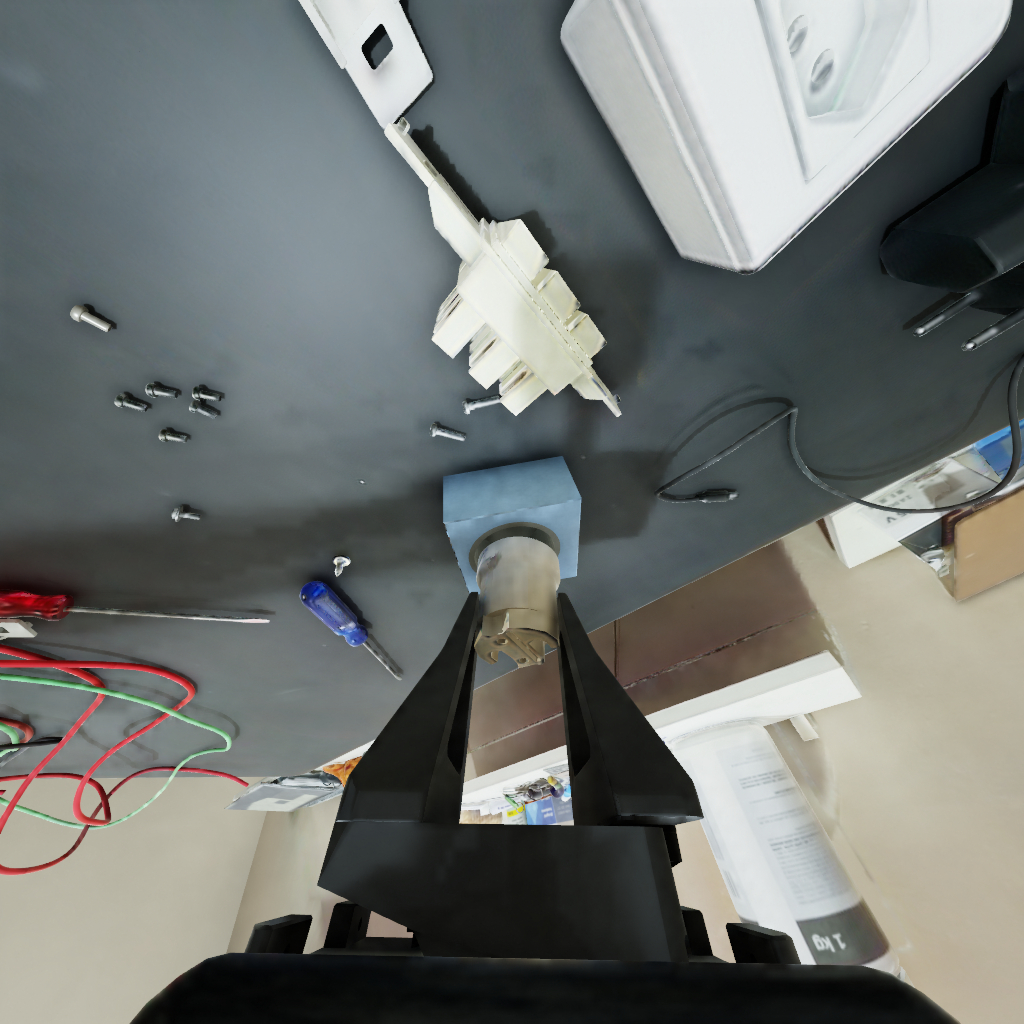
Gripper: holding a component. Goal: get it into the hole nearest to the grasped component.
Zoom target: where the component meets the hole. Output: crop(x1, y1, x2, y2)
crop(400, 480, 620, 700)
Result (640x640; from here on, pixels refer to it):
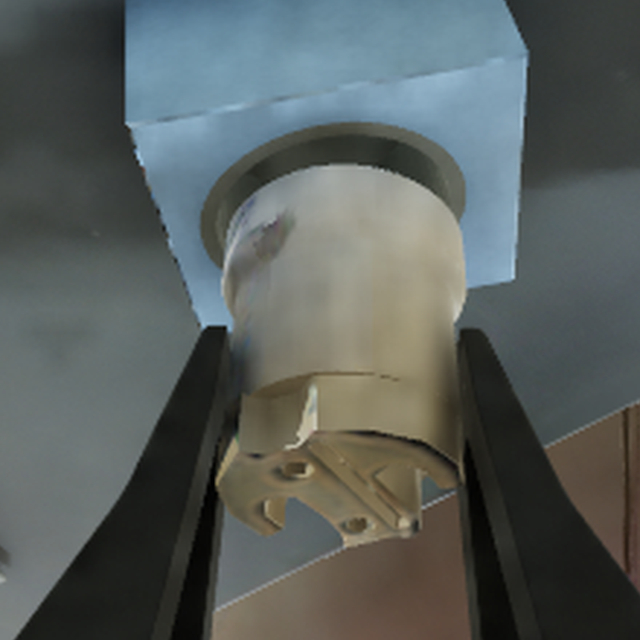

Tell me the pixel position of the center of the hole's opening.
(334, 218)

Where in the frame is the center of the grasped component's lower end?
(344, 246)

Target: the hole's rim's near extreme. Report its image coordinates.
(318, 138)

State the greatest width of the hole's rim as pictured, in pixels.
236

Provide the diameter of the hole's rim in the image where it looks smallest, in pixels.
149

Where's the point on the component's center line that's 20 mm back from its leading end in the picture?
(343, 344)

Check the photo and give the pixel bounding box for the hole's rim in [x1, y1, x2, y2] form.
[217, 134, 450, 289]

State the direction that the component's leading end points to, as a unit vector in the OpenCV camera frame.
[0.02, -0.65, 0.76]

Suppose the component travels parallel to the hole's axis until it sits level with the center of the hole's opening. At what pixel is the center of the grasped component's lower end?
(338, 216)

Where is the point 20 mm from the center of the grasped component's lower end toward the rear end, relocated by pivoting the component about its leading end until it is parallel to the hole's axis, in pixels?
(364, 347)

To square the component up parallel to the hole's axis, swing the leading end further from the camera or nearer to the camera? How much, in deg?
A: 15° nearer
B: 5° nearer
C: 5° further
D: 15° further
B

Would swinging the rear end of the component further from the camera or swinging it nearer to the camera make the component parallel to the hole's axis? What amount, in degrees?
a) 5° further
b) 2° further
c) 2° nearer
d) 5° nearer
a

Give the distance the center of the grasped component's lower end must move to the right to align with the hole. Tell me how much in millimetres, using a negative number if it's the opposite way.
-0.6

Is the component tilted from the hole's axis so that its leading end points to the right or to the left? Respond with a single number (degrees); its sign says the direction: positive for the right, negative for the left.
9

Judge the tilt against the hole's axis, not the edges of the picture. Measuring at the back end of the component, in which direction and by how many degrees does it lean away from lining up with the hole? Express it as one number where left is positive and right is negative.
+9°
